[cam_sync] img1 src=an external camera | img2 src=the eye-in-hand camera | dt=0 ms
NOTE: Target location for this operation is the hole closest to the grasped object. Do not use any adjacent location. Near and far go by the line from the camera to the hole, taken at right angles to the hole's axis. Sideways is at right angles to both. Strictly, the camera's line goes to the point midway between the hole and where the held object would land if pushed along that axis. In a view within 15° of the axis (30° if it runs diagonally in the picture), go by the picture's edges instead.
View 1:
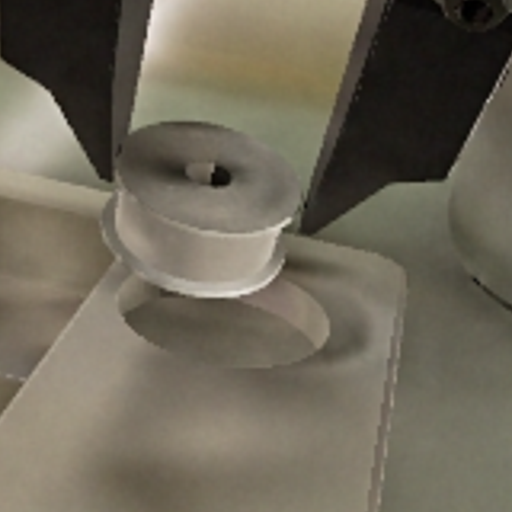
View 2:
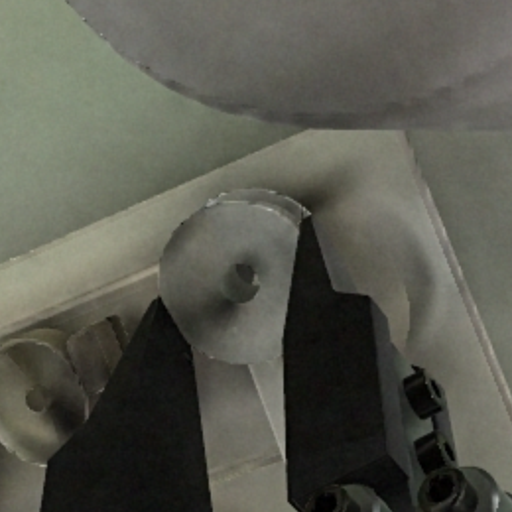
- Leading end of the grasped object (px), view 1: (193, 236)
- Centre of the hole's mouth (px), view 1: (223, 309)
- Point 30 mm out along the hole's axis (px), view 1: (262, 89)
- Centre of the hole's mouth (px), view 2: (327, 311)
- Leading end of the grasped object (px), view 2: (254, 265)
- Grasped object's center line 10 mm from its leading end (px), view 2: (240, 282)
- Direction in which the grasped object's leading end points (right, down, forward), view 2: [0.14, -0.14, 0.98]
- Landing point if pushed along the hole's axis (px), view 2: (264, 262)
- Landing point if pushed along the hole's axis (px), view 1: (189, 261)
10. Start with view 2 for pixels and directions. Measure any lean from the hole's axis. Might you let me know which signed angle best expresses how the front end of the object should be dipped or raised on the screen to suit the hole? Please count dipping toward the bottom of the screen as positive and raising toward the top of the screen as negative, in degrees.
+11°
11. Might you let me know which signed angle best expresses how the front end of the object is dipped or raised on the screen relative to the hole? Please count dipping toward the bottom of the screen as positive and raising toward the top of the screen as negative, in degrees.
-11°
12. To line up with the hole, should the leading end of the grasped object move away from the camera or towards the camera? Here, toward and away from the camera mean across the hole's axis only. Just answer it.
Towards
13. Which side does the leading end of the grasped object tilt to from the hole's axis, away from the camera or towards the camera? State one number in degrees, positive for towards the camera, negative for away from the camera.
-6
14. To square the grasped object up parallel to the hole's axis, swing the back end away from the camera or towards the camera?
Away
